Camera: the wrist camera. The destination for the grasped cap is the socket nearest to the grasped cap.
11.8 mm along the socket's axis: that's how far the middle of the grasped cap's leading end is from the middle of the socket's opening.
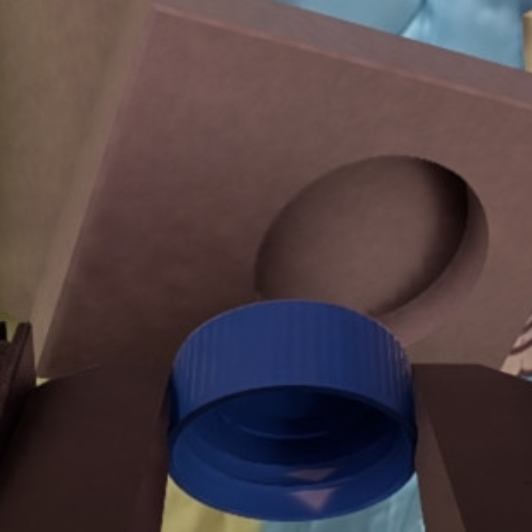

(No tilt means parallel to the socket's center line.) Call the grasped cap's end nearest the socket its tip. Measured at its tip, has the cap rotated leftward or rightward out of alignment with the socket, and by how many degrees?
Rightward, 16°
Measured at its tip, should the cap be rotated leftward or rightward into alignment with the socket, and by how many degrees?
Leftward, 16°
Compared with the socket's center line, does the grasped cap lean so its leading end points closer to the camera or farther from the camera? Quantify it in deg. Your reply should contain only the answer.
closer, 9°
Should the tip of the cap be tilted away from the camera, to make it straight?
Yes
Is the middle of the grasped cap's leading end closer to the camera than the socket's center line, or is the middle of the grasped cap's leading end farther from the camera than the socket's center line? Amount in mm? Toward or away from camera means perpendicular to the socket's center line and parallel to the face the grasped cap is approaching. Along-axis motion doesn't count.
farther, 1.2 mm
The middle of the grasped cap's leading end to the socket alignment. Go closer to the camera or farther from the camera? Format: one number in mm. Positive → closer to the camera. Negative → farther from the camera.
1.2
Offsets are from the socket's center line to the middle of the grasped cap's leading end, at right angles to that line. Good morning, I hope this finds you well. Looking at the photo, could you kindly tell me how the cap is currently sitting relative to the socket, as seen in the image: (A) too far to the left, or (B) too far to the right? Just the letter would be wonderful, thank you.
A
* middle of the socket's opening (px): (373,263)
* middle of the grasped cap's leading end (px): (291,367)
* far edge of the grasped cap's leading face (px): (327,428)
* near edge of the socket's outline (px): (336,167)
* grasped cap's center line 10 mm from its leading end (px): (292,431)
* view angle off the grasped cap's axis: 54°
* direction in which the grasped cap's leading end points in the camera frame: [-0.03, -0.79, 0.61]
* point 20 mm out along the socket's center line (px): (418,352)
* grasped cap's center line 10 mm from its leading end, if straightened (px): (310,417)
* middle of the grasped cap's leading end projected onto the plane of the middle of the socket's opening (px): (272,314)
